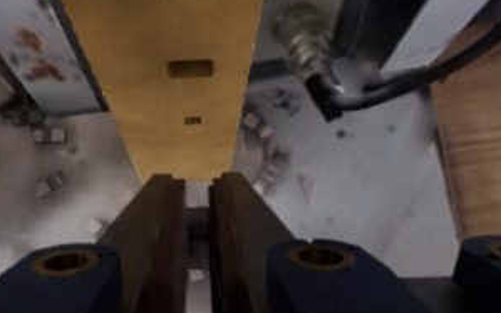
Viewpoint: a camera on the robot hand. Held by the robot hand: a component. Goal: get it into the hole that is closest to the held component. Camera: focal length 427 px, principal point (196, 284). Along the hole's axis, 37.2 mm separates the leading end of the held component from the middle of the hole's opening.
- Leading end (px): (196, 207)
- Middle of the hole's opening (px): (190, 69)
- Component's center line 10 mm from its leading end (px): (198, 248)
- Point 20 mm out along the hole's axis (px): (193, 144)
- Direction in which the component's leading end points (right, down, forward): [-0.04, -1.00, 0.00]
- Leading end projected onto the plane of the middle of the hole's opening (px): (190, 61)
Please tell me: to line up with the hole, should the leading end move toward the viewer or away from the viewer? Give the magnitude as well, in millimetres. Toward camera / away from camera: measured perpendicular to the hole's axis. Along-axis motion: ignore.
3.2 mm away
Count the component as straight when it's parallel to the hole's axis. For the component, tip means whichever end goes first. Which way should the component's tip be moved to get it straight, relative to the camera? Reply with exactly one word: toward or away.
away
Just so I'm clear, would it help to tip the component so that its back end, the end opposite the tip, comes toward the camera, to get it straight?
Yes
